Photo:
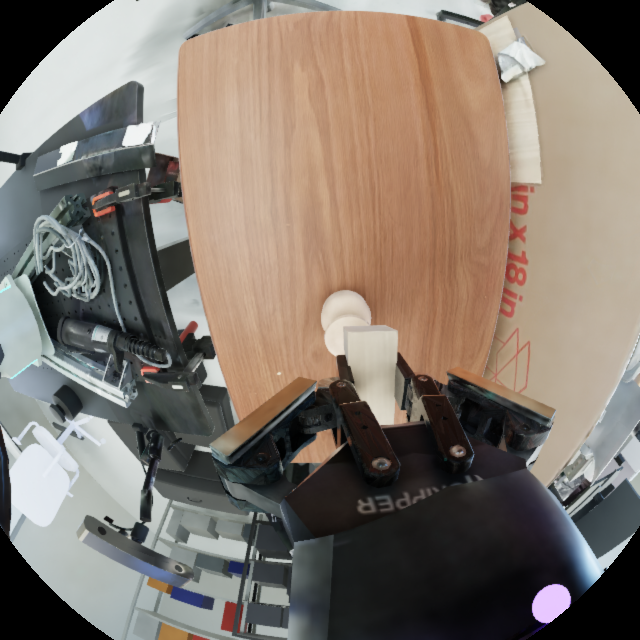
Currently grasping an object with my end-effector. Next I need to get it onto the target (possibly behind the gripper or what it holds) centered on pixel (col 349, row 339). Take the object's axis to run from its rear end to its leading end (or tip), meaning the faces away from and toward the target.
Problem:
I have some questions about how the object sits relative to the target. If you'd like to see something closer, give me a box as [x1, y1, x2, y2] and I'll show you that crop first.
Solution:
[290, 280, 440, 430]
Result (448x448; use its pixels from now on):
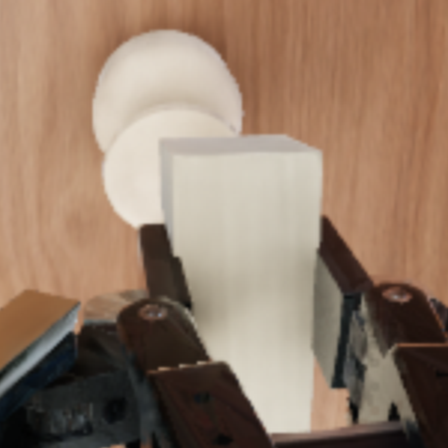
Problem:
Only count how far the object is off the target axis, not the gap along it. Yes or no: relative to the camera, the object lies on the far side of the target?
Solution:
Yes
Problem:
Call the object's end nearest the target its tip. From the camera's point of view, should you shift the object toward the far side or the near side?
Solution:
The near side
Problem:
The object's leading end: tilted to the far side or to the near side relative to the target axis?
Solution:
far side
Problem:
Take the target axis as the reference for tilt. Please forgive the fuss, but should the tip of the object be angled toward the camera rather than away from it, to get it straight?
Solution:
Yes
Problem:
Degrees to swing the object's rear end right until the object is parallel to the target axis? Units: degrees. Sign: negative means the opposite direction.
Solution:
-4.6
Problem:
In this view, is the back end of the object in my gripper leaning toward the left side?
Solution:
No
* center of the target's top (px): (176, 176)
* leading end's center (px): (223, 265)
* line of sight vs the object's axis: 18.8 degrees
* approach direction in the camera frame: [0.03, -0.42, 0.91]
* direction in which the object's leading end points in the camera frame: [0.01, -0.10, 0.99]
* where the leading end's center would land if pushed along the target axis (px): (205, 179)
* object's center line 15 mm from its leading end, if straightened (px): (231, 305)
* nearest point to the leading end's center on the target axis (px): (188, 262)
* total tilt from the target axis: 19.2 degrees
